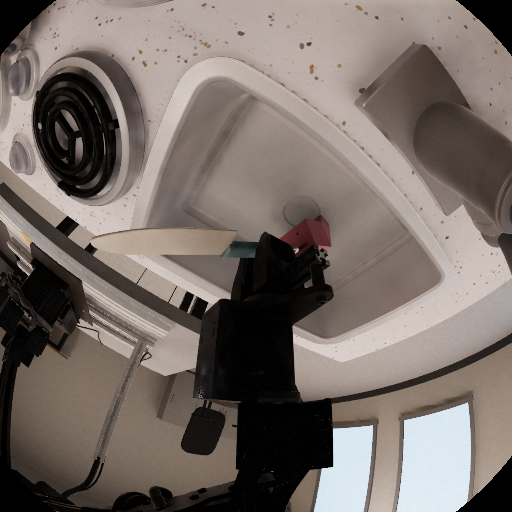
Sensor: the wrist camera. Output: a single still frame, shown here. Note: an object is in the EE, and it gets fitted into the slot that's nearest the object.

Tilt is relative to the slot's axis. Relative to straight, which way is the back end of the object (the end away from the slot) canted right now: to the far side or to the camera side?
Camera side
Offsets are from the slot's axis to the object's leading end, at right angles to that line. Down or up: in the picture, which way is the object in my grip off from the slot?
down
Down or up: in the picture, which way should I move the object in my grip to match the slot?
up
